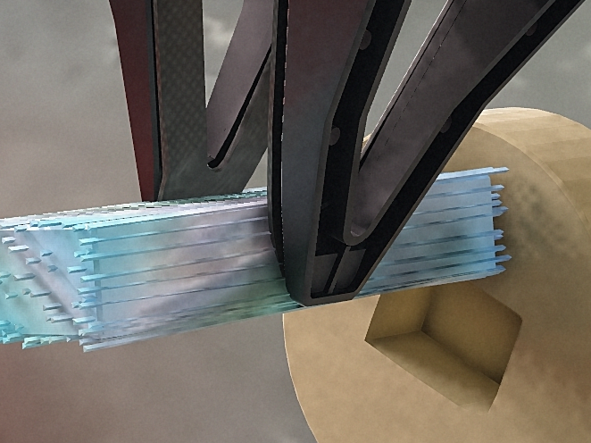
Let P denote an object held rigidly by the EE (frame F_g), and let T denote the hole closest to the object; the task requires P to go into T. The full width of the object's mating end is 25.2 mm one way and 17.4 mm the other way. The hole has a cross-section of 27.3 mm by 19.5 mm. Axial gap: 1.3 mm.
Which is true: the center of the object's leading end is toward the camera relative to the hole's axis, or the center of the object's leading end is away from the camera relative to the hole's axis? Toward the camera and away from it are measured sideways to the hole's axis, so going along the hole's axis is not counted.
Toward

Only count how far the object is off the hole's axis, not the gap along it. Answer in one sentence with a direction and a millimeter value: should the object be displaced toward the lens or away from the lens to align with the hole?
It should be displaced 6 mm away from the lens.

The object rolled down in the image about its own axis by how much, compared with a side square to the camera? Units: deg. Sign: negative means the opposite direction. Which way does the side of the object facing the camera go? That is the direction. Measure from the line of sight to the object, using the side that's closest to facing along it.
5

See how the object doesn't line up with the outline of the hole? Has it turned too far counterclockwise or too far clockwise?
counterclockwise

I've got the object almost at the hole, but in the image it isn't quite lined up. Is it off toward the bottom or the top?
top

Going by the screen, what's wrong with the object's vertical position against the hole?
It's high

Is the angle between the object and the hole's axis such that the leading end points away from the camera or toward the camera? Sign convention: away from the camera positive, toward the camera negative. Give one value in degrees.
1

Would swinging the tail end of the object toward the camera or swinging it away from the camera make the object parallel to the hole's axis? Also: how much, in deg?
Away, 1 degree

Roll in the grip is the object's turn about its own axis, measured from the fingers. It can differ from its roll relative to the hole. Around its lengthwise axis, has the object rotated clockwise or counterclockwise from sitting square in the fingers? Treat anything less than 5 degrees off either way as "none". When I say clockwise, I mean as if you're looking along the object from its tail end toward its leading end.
Counterclockwise
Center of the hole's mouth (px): (442, 329)
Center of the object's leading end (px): (450, 222)
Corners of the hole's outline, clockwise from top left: (400, 236), (525, 317), (485, 424), (363, 341)
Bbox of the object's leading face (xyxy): [387, 166, 515, 276]
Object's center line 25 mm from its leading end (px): (351, 236)
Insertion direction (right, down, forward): [0.67, -0.08, 0.74]
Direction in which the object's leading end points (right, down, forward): [0.66, -0.08, 0.75]
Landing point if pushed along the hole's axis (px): (455, 221)
